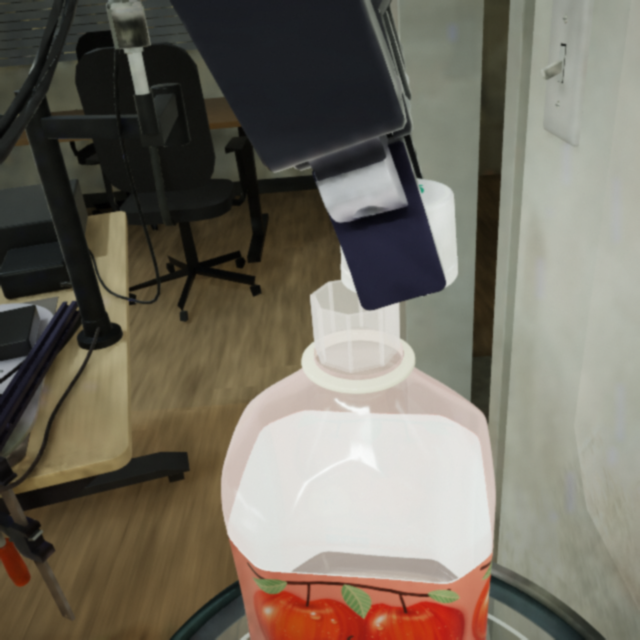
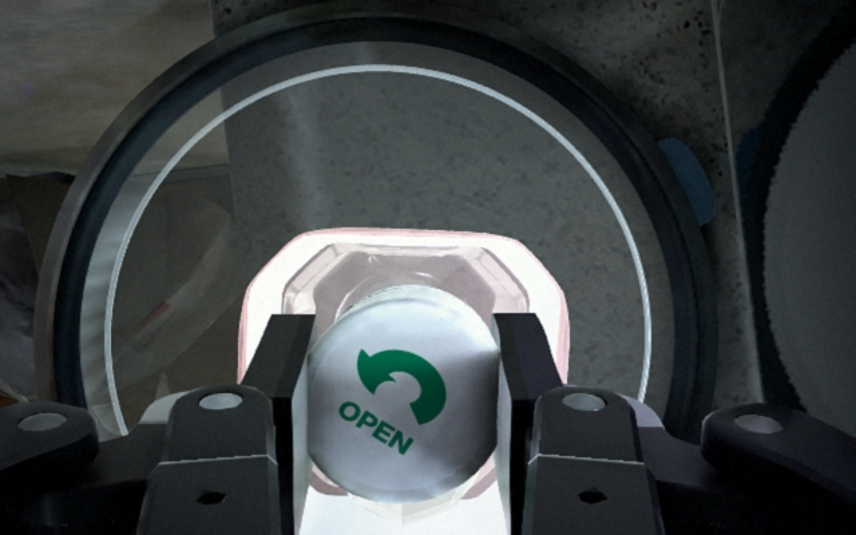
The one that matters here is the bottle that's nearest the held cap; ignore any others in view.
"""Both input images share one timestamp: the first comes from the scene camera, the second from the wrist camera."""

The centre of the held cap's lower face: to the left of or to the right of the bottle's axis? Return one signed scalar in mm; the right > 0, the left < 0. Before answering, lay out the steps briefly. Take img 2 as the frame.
Leading end at (407, 381), bottle at (406, 451)
Gap along the axis ≈ 5.9 mm
Pushed straight on, it lands at (407, 377)
Its miss has a component of 0.8 px to the right
Scale that way ≈ 5.83 px/mm
Offset = 0.8 / 5.83 = 0.1 mm
Final answer: 0.1
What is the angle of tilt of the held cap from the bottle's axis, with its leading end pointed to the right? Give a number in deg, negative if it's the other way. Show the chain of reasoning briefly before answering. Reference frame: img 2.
Leading end at (407, 381)
20 mm back along its center line: (407, 400)
If it were straight, that would be at (409, 395)
The difference has a component of 1.6 px to the left
At about 6.87 px/mm, that's 1.6 / 6.87 = 0.2 mm
Its back end leans asin(0.2 / 20) = 1° that way, so its leading end points to the right
Final answer: 1
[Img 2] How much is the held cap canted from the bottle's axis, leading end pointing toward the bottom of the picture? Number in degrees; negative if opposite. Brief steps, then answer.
Leading end at (407, 381)
20 mm back along its center line: (407, 400)
If it were straight, that would be at (409, 395)
The difference has a component of 4.5 px toward the bottom of the picture
At about 6.87 px/mm, that's 4.5 / 6.87 = 0.7 mm
Its back end leans asin(0.7 / 20) = 2° that way, so its leading end points toward the top of the picture
Final answer: -2
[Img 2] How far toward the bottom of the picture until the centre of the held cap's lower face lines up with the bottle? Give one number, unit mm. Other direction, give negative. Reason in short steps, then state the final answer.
Leading end at (407, 381), bottle at (406, 451)
Gap along the axis ≈ 5.9 mm
Pushed straight on, it lands at (407, 377)
Its miss has a component of 74.4 px toward the top of the picture
Scale that way ≈ 5.84 px/mm
Offset = 74.4 / 5.84 = 12.7 mm
Final answer: 12.7
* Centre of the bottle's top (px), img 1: (353, 295)
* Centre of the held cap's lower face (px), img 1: (398, 275)
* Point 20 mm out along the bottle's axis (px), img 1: (349, 228)
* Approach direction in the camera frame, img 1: [0.08, 0.88, 0.47]
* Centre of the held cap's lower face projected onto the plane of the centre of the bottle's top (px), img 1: (399, 294)
